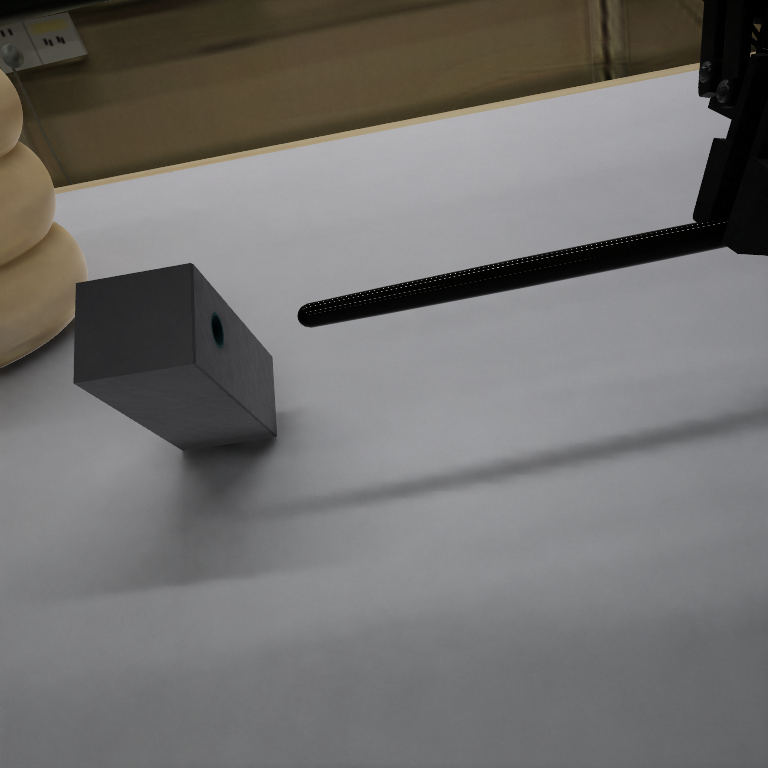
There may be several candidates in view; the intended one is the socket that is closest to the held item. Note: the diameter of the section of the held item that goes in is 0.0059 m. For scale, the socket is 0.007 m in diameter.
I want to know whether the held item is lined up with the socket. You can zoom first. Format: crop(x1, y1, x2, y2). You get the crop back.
crop(180, 200, 430, 450)
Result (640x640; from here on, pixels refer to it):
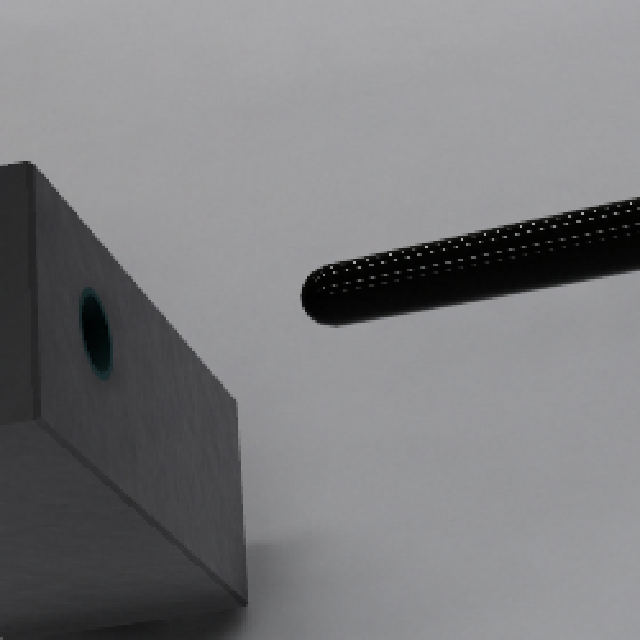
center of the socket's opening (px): [96, 333]
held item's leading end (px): [301, 302]
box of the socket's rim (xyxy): [82, 294, 110, 373]
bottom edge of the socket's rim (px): [103, 373]
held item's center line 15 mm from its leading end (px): [468, 268]
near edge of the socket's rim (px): [84, 335]
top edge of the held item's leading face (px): [296, 275]
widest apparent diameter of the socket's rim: 79 px
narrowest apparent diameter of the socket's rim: 24 px
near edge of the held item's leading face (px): [299, 302]
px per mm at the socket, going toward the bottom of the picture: 11.3
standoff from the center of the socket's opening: 19 mm
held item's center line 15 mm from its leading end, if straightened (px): [468, 274]
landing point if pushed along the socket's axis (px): [98, 335]
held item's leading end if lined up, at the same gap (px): [300, 300]

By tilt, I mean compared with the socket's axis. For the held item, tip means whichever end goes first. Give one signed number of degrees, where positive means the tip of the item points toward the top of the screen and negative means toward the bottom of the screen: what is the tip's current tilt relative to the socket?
-2

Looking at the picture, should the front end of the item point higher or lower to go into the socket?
higher

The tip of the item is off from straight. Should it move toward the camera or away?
away

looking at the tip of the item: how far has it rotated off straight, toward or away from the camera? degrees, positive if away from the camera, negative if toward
-7°

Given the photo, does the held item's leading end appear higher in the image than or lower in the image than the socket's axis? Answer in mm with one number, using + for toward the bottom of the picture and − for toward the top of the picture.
0
